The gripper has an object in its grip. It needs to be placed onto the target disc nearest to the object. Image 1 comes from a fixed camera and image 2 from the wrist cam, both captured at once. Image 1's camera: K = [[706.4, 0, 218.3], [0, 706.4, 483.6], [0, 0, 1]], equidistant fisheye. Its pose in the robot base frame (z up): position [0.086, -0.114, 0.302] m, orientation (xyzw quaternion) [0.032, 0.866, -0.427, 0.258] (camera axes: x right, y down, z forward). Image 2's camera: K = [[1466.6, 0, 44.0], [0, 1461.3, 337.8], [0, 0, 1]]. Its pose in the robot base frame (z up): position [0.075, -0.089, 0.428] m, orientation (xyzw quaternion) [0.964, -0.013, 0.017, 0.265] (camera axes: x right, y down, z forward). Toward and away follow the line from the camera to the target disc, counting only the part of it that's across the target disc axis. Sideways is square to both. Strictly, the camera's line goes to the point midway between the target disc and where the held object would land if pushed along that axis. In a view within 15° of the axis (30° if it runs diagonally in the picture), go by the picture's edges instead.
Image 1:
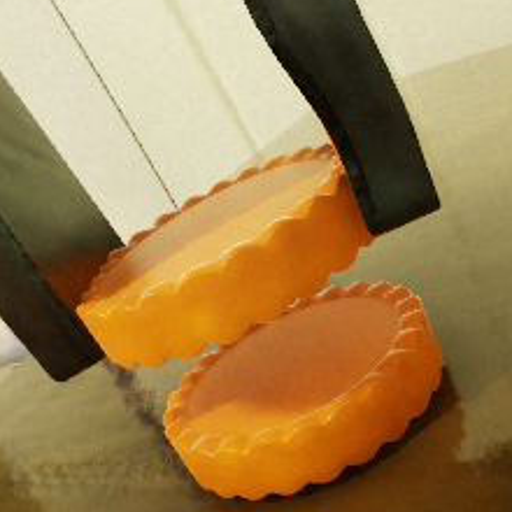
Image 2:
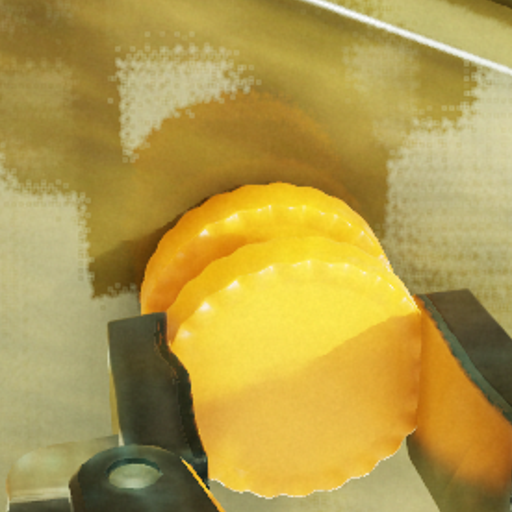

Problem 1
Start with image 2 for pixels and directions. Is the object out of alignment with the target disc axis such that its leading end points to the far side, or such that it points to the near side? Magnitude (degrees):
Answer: far side, 1 degree
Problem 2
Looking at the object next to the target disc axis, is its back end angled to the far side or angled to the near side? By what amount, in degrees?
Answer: near side, 1 degree
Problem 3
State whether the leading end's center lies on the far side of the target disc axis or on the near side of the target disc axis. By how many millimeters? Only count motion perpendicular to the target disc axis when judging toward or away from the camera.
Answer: near side, 1.7 mm
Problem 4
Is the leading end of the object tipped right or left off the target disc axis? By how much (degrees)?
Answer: left, 1 degree
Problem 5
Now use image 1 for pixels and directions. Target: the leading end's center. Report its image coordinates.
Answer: (241, 274)
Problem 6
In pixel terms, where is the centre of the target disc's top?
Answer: (286, 355)
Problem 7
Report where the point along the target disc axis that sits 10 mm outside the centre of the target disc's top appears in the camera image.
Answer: (244, 279)
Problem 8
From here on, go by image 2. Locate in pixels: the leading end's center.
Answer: (285, 355)
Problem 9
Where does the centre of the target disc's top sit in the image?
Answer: (272, 320)
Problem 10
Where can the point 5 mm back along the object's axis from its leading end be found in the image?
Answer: (294, 377)
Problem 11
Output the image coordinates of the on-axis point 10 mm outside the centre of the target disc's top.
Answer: (286, 362)
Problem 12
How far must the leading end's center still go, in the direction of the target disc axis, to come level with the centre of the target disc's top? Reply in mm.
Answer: 11.1 mm
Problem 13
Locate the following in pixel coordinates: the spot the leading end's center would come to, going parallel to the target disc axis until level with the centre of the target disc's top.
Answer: (269, 309)
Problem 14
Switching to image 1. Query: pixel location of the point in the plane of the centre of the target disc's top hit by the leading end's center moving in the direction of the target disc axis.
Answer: (288, 361)
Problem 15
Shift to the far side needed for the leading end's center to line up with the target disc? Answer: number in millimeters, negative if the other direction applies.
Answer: +1.7
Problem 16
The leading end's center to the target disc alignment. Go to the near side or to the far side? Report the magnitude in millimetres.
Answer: far side, 1.7 mm
